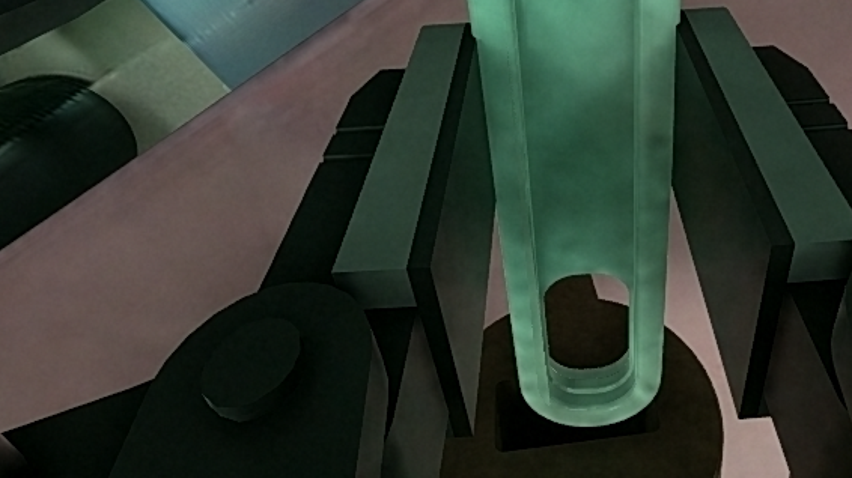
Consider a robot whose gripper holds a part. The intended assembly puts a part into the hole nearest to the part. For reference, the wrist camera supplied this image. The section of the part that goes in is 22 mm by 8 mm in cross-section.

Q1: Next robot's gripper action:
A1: Twist the part 4 degrees counterclockwise, as seen from its back end. Shift the part 2.7 mm left and 2.2 mm away from the camera. Then push it straight in.
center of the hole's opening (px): (574, 405)
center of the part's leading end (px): (591, 406)
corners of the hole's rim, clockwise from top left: (494, 381), (644, 363), (662, 430), (494, 453)
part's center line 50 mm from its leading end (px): (579, 138)
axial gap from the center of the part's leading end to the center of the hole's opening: 2.5 mm
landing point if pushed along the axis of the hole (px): (591, 417)
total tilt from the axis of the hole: 1 degree
